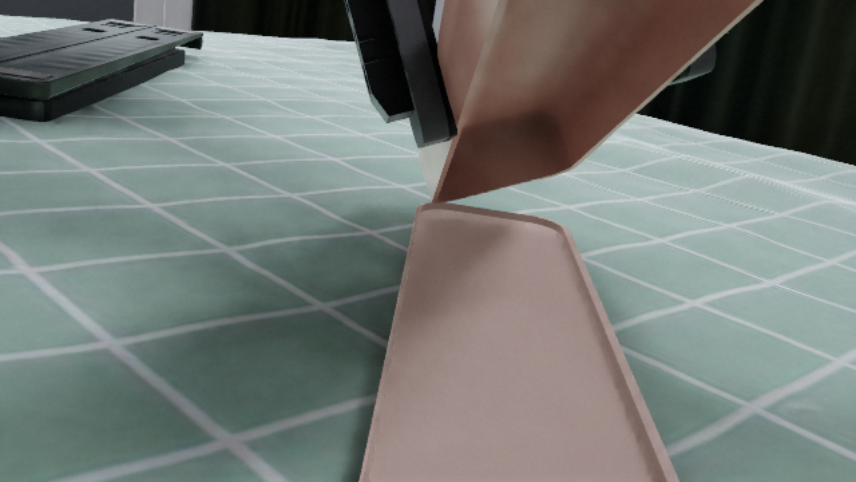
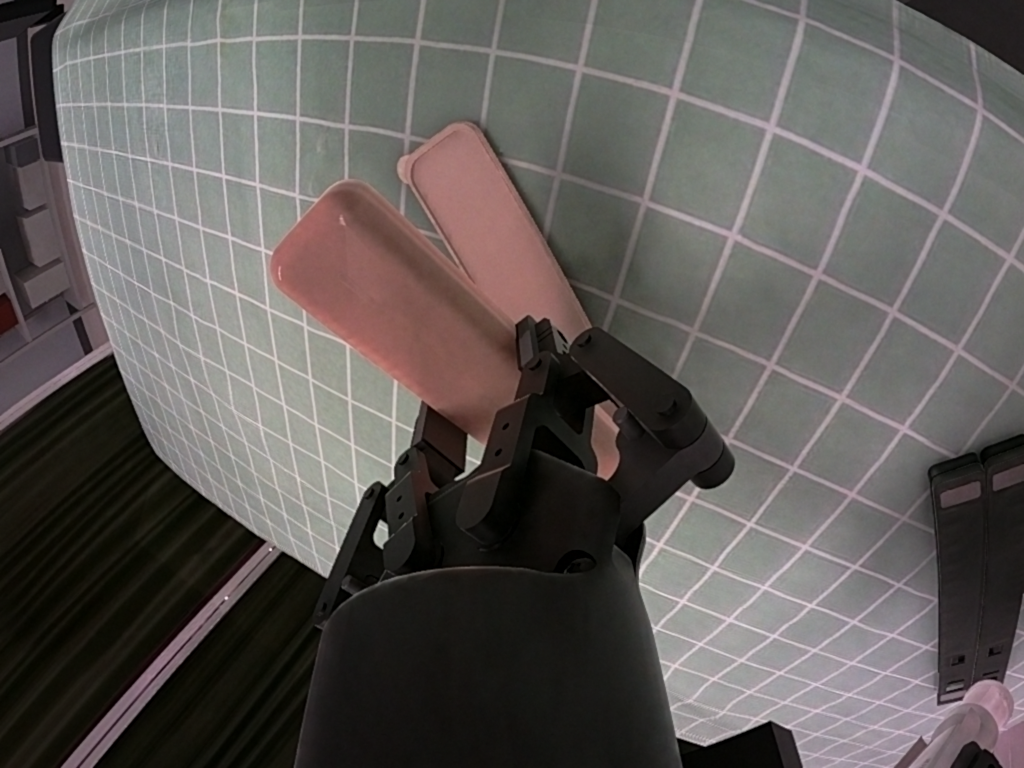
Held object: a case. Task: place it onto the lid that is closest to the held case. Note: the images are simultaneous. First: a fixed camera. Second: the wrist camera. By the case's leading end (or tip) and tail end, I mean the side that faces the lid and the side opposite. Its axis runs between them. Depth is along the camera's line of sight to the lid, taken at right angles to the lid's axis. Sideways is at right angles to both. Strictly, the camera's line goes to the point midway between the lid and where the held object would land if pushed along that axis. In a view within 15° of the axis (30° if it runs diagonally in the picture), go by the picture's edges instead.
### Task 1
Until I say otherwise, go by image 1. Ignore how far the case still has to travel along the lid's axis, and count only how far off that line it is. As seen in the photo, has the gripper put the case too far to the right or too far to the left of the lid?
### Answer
It has put it too far to the right.
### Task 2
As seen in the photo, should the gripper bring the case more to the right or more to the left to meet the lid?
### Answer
It should bring it more to the left.
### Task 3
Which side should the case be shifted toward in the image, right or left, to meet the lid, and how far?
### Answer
Left, 2 mm
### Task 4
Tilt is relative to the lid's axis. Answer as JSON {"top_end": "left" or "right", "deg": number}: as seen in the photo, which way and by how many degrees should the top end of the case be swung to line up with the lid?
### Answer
{"top_end": "right", "deg": 26}
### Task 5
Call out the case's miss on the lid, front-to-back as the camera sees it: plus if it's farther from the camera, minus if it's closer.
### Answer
+3 mm
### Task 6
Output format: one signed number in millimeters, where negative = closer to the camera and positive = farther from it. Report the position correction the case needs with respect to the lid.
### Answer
-3
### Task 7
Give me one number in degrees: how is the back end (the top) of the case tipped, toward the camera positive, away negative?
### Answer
-19°
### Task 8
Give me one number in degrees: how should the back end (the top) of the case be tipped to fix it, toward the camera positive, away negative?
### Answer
+19°
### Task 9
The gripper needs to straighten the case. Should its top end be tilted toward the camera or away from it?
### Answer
toward
